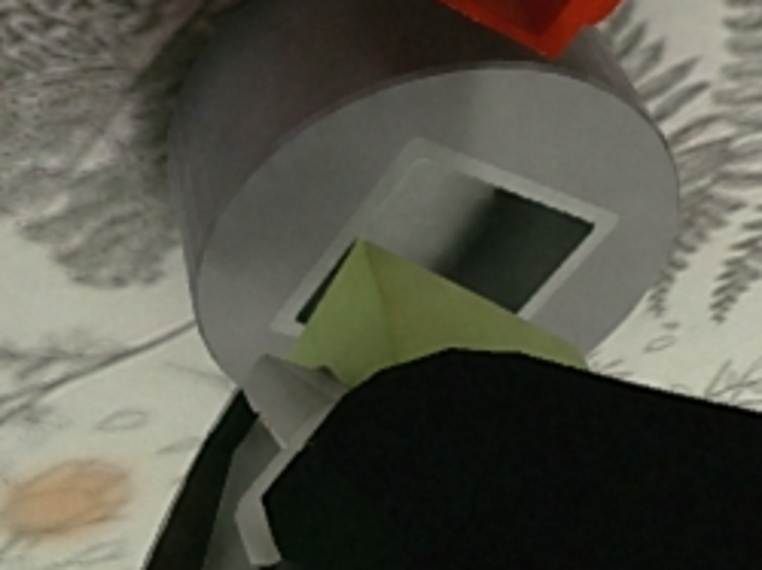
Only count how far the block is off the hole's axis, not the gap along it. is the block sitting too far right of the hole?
no
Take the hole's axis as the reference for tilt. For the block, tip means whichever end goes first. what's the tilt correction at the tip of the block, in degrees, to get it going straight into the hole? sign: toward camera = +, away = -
+23°
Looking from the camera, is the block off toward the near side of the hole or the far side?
Near side
